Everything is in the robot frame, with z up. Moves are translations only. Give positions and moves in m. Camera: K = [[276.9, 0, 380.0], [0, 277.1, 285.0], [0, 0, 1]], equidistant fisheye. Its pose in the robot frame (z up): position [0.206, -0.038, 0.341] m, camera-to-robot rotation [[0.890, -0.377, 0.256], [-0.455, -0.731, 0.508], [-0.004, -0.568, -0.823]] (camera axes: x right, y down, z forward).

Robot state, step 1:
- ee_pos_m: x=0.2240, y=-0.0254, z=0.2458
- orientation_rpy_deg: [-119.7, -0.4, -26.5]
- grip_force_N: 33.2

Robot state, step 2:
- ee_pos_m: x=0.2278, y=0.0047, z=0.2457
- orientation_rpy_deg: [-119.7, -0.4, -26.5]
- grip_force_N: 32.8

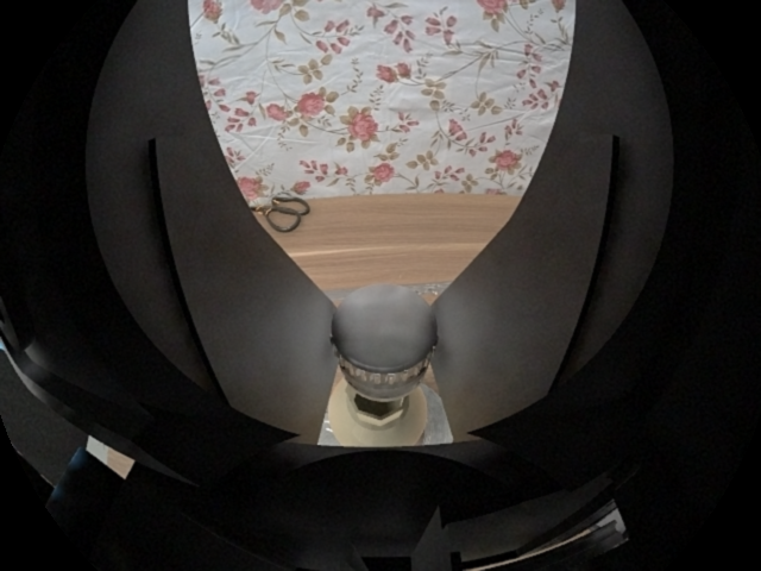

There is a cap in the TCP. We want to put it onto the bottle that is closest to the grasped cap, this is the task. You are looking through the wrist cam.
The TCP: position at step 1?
x=0.2240, y=-0.0254, z=0.2458
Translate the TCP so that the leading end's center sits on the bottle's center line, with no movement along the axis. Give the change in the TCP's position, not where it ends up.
x=-0.0054, y=-0.0054, z=0.0000
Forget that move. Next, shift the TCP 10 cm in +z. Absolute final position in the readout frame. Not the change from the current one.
x=0.2278, y=0.0047, z=0.3457
